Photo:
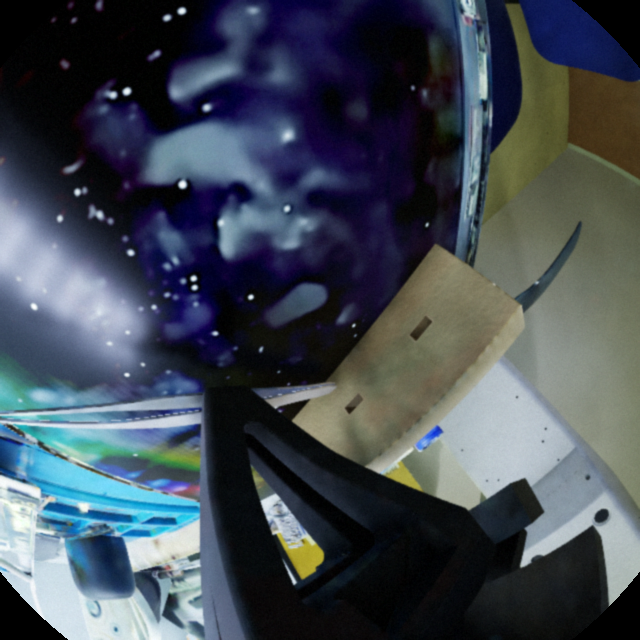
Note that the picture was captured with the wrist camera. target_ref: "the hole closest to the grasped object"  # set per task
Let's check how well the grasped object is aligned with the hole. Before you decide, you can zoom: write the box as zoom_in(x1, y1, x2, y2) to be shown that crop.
zoom_in(260, 340, 390, 470)
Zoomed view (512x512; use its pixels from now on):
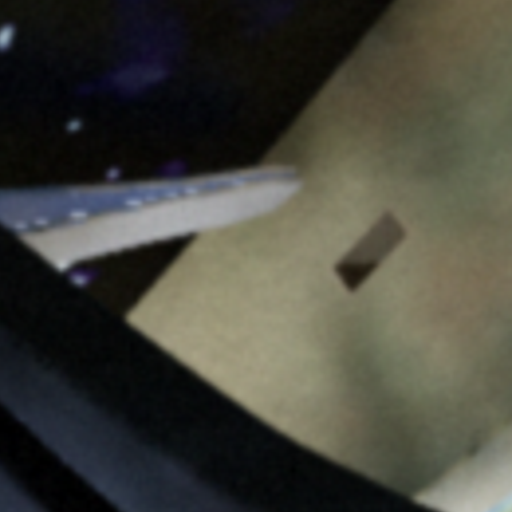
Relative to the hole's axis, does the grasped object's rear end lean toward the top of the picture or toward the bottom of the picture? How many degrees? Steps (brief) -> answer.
Leading end at (283, 188)
30 mm back along its center line: (70, 226)
If it were straight, that would be at (67, 173)
The difference has a component of 52.6 px toward the bottom of the picture
At about 11.05 px/mm, that's 52.6 / 11.05 = 4.8 mm
Its rear end leans asin(4.8 / 30) = 9° that way, so its leading end points toward the top of the picture
=> 9° down
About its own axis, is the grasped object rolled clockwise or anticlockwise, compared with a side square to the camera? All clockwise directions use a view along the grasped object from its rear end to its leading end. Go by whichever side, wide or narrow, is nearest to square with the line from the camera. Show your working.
Across its leading end, its midline runs from (278, 180) to (289, 197)
Square to the camera, that would run from (281, 178) to (285, 199)
So it's rolled about 25° anticlockwise
=> Anticlockwise
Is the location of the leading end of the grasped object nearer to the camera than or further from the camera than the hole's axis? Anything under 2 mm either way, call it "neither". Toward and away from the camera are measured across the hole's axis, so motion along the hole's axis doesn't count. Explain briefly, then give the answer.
Leading end at (283, 188), hole at (369, 251)
Gap along the axis ≈ 2.5 mm
Pushed straight in, it lands at (298, 189)
Its miss has a component of 72.5 px further from the camera
Scale that way ≈ 7.37 px/mm
Offset = 72.5 / 7.37 = 9.8 mm
=> Further
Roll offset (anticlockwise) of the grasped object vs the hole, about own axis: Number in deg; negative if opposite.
-8
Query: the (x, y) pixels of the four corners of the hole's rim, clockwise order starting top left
(388, 208), (408, 235), (351, 293), (332, 266)
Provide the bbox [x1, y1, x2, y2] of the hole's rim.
[332, 208, 408, 293]
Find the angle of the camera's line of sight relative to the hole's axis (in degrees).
36
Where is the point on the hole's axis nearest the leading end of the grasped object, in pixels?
(355, 252)
